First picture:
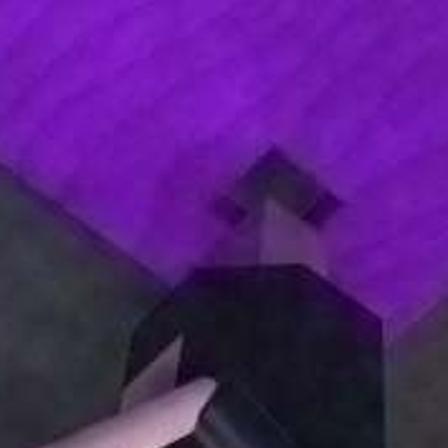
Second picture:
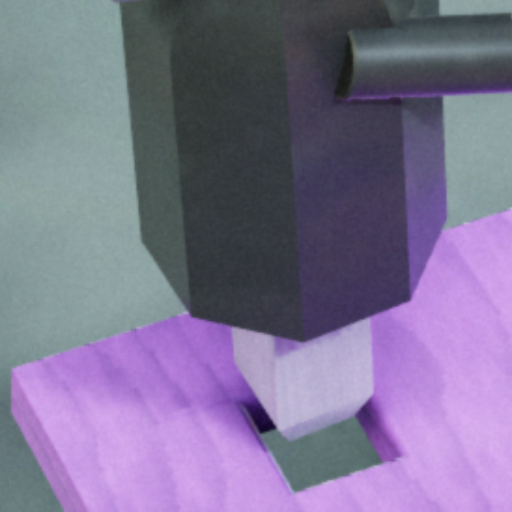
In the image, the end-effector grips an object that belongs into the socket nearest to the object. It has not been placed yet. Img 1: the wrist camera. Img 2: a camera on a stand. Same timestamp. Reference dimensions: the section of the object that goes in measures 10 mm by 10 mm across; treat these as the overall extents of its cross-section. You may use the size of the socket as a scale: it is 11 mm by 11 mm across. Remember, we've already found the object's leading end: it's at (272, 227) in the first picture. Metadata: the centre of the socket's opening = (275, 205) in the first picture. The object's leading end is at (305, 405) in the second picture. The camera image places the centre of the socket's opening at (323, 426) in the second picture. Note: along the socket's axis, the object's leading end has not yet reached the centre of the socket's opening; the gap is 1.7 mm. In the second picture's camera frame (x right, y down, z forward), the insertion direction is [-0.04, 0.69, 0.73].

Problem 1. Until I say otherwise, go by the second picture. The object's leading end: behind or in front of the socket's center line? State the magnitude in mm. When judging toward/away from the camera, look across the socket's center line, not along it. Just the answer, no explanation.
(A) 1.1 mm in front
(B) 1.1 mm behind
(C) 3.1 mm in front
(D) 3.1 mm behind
B
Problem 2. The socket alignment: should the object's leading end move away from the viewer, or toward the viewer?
toward
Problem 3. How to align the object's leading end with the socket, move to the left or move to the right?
right
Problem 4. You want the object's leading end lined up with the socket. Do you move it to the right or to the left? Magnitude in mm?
right, 1.8 mm
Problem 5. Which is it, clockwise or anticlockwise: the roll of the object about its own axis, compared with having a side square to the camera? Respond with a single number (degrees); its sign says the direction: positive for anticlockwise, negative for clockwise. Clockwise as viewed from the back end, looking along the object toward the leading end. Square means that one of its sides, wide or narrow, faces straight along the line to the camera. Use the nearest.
23.3
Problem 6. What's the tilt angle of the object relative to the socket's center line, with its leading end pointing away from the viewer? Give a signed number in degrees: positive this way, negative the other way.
-2.0
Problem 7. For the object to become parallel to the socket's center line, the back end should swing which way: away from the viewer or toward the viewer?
toward
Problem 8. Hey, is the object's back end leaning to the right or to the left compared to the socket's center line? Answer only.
left
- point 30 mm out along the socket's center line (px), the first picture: (262, 351)
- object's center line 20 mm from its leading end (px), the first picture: (263, 335)
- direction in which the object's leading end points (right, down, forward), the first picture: [0.11, -0.72, 0.68]
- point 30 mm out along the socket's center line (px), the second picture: (338, 218)
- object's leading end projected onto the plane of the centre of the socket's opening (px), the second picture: (305, 416)
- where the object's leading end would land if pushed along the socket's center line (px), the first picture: (272, 220)
